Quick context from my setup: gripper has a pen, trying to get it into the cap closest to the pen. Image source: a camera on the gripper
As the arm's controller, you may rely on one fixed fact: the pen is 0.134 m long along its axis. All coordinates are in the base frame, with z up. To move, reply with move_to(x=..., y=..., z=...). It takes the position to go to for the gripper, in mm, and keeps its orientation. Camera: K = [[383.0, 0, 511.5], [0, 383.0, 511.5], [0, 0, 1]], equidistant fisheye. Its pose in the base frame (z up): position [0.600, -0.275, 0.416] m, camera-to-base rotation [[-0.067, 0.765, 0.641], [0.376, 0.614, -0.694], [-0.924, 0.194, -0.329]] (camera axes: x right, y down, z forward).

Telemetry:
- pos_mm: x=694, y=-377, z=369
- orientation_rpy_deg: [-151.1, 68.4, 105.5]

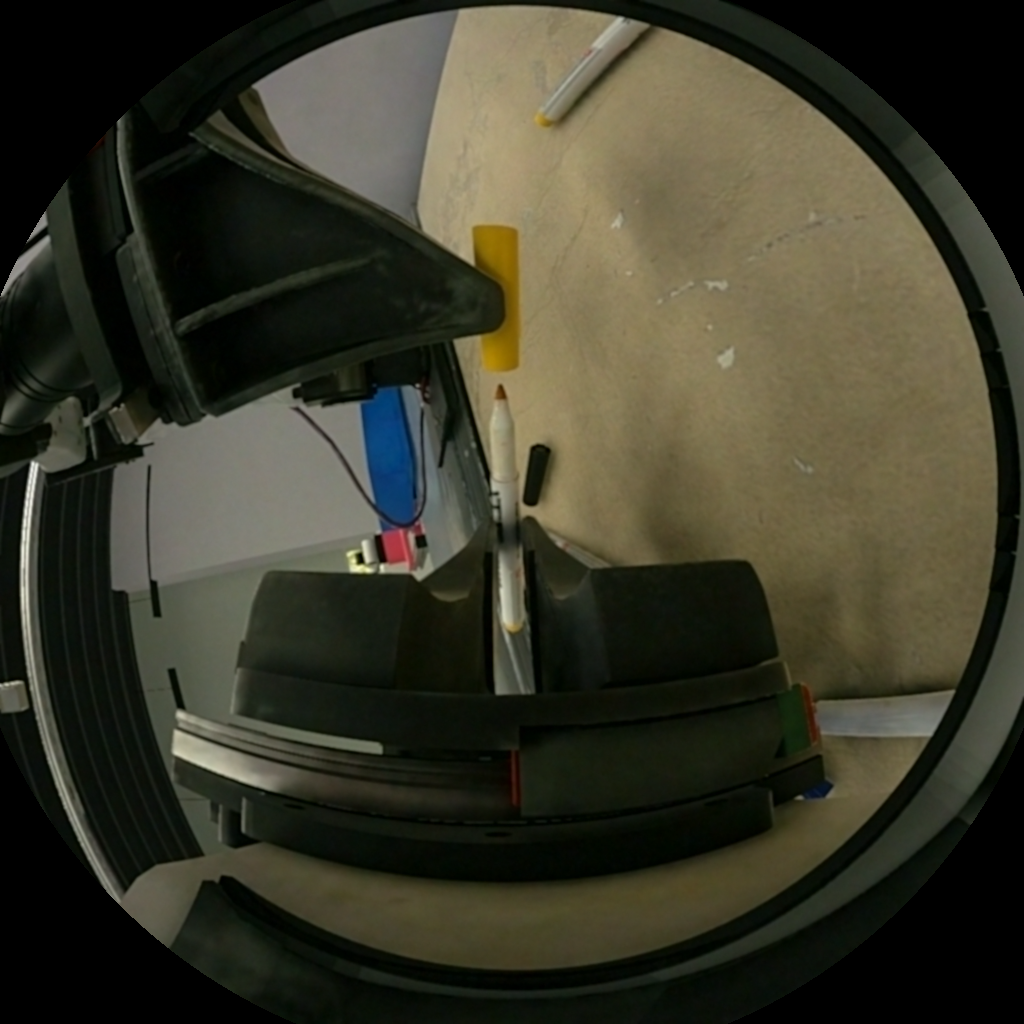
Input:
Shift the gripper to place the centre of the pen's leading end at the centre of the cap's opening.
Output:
move_to(x=689, y=-379, z=368)
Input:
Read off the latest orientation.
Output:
[-151.1, 68.4, 105.5]
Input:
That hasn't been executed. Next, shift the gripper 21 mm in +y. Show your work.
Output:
Now at x=694, y=-377, z=369
Move by x=0, y=21, z=0
x: 694 + 0 = 694
y: -377 + 21 = -356
z: 369 + 0 = 369
Answer: move_to(x=694, y=-356, z=369)
